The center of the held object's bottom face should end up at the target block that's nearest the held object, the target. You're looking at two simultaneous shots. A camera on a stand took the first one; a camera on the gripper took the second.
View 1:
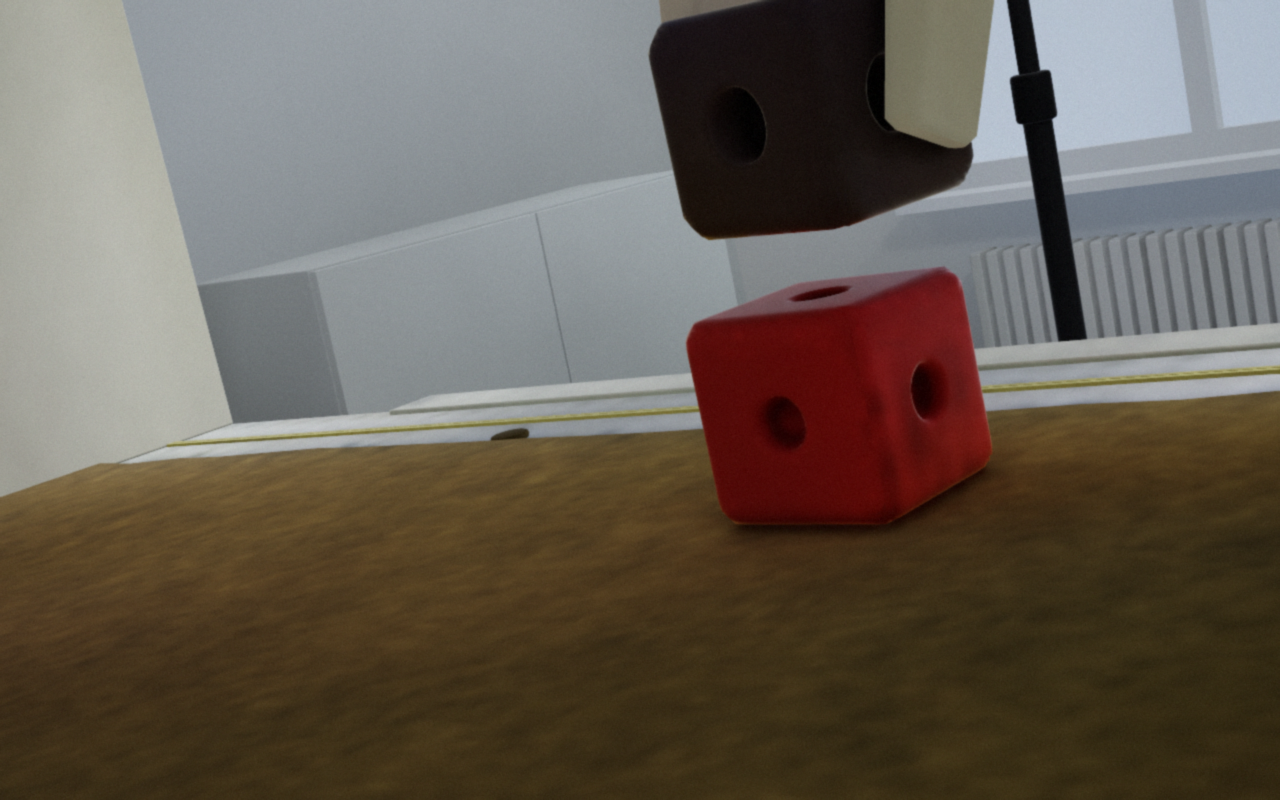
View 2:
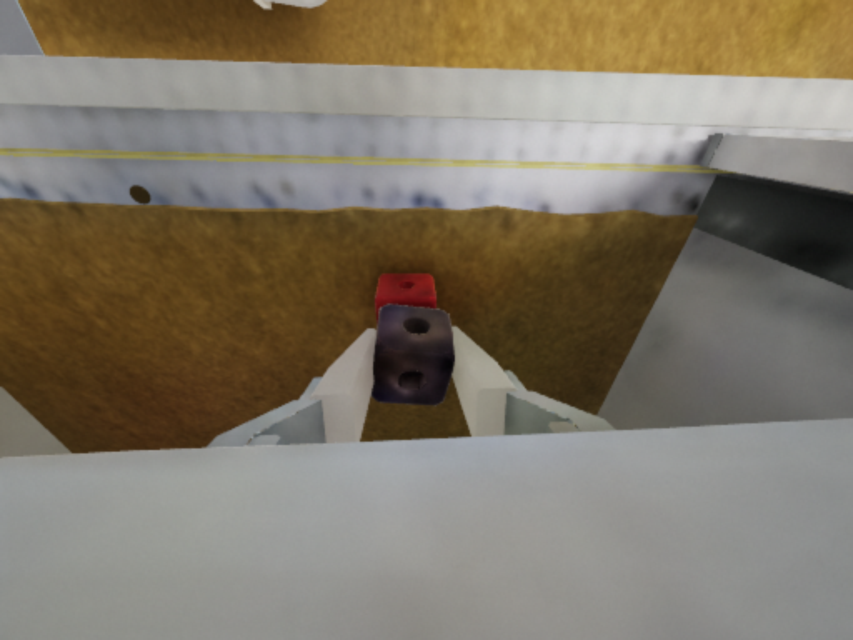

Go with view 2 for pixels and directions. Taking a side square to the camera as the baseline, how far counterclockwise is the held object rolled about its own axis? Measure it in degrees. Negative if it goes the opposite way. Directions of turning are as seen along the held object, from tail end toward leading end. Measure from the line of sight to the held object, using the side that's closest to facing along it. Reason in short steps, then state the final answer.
Across its leading end, its midline runs from (378, 328) to (442, 334)
Square to the camera, that would run from (378, 332) to (442, 330)
So it's rolled about 9° clockwise
Answer: -9
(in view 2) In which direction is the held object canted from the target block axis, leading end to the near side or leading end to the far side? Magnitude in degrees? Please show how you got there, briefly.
If it were straight, the held object would be seen about 36° from end-on
It's seen about 38° from end-on
Its tail end leans 38 - 36 = 2° to the far side, so its leading end points to the near side
Answer: 2° to the near side
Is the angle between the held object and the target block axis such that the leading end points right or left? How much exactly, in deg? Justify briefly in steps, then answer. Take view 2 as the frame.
Leading end at (410, 331)
30 mm back along its center line: (411, 373)
If it were straight, that would be at (411, 371)
The difference has a component of 0.3 px right
At about 2.29 px/mm, that's 0.3 / 2.29 = 0.1 mm
Its tail end leans asin(0.1 / 30) = 0° that way
Answer: 0°
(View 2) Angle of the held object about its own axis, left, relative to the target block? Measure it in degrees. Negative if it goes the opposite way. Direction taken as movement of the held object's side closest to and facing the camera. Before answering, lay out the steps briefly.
Across its leading end, its midline runs from (378, 328) to (442, 334)
Matched to the target block, that would run from (378, 332) to (442, 331)
So it's rolled about 8° right
Answer: -8
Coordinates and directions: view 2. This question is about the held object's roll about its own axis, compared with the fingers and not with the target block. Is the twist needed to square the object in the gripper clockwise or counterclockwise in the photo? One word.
counterclockwise
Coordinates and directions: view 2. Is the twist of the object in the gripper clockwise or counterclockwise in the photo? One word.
clockwise
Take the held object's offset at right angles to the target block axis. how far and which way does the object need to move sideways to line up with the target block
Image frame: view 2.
2.3 mm left
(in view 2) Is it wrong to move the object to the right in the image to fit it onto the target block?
Yes
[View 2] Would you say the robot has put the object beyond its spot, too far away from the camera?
No
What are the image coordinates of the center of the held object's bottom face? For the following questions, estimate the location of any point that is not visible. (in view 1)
(832, 213)
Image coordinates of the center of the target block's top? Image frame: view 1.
(821, 292)
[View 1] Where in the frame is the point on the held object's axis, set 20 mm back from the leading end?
(807, 86)
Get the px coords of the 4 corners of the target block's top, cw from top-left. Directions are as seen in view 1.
(680, 321), (796, 279), (960, 262), (849, 307)
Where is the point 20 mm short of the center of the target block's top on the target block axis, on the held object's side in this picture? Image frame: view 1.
(797, 165)
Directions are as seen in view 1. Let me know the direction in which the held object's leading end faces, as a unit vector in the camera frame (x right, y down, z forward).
[0.22, 0.96, 0.20]
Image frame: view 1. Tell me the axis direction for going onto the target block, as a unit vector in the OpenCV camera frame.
[0.20, 0.97, 0.17]
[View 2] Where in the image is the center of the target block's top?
(406, 325)
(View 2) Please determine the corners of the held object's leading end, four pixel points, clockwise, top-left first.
(380, 301), (448, 308), (436, 358), (376, 353)
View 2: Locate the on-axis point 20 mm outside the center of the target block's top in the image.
(406, 347)
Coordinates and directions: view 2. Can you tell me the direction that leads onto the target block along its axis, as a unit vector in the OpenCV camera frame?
[-0.06, -0.55, 0.83]
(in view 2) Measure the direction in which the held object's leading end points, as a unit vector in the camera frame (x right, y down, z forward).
[-0.06, -0.58, 0.81]
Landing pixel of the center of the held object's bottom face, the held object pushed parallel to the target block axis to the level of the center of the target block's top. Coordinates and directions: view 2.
(410, 319)
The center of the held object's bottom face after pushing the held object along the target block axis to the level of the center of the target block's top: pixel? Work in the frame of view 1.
(846, 285)
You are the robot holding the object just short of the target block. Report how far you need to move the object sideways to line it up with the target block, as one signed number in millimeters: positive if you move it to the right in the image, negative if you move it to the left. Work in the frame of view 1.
-4.0 mm
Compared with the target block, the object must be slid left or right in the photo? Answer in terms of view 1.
Left
